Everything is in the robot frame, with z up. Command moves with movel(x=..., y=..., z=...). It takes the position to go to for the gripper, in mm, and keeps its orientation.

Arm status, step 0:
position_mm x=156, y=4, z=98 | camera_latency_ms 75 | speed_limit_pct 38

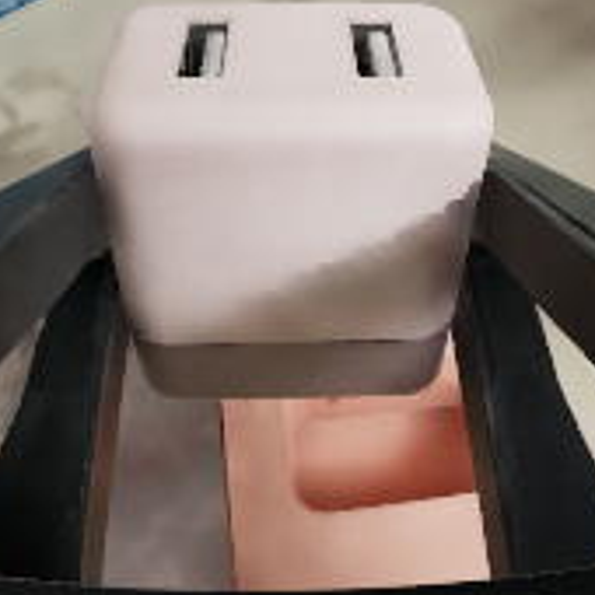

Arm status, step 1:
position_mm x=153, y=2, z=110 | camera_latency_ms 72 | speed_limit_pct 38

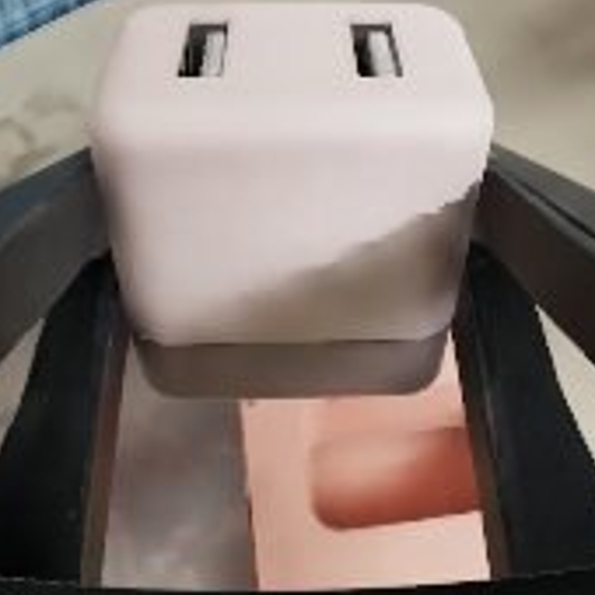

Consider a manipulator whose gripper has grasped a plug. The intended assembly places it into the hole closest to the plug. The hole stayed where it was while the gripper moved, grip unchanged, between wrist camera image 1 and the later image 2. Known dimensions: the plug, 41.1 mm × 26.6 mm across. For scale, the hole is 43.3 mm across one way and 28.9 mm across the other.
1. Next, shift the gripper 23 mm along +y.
movel(x=153, y=25, z=110)
